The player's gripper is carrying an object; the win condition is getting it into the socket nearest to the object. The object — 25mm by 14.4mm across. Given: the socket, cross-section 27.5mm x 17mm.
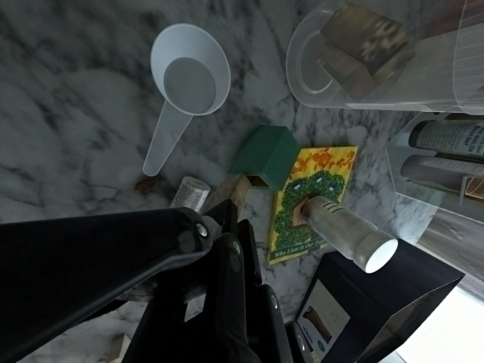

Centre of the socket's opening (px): x=253, y=181
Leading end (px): x=236, y=182
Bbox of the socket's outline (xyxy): [238, 175, 270, 187]
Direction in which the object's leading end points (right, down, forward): [0.27, -0.57, 0.78]
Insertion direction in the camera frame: [0.47, -0.82, 0.33]
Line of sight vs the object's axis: 40°
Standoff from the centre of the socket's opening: 8.6 mm
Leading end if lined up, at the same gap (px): x=249, y=189
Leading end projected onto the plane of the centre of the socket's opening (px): x=241, y=175
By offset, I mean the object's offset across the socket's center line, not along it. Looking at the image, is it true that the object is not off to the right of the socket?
Yes
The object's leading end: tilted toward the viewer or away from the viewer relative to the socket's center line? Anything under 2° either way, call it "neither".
Away
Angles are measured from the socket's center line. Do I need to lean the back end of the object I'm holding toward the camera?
No.
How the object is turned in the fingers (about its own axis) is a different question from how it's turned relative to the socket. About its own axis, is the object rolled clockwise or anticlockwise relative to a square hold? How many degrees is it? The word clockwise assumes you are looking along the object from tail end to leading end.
0°
